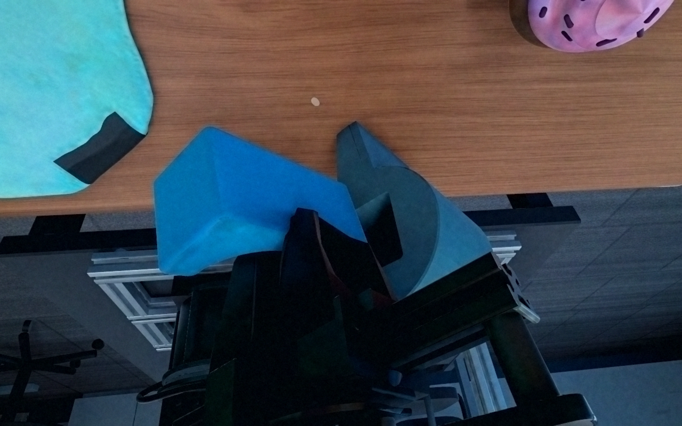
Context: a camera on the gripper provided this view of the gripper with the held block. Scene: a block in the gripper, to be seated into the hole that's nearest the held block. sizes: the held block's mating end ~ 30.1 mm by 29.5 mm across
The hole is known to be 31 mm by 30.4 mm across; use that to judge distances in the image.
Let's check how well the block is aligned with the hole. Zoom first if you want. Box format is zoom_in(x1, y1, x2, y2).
zoom_in(70, 50, 430, 410)
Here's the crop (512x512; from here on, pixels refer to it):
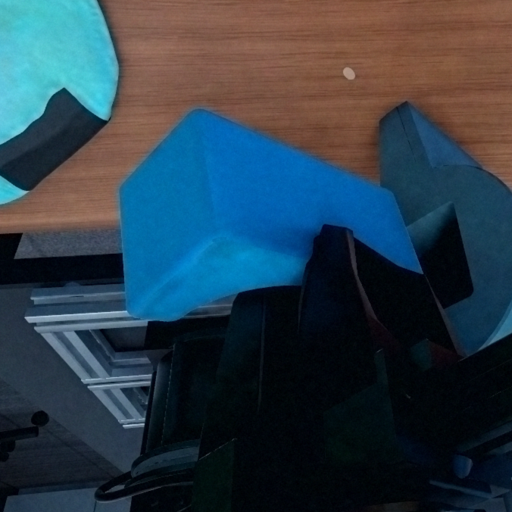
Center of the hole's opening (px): [418, 268]
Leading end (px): [370, 267]
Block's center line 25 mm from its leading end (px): [300, 245]
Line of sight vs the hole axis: 45°
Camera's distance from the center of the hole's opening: 15.5 cm
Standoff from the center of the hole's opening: 15.8 mm
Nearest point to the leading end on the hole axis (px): [381, 246]
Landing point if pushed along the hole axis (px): [408, 287]

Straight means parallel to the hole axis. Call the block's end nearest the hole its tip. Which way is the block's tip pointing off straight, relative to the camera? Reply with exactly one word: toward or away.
away

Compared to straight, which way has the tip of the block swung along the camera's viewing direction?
Away from the camera

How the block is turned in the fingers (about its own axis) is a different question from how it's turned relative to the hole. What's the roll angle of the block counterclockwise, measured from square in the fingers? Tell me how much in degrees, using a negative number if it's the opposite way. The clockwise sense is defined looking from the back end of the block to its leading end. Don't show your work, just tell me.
0

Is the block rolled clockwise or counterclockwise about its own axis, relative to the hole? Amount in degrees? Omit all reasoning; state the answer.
Counterclockwise, 5°

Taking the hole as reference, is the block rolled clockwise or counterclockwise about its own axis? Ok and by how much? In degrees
Counterclockwise, 5°

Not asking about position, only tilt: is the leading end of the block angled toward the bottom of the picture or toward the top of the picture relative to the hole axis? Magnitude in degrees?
Up, 7°

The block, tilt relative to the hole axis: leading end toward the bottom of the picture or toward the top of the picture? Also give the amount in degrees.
Up, 7°
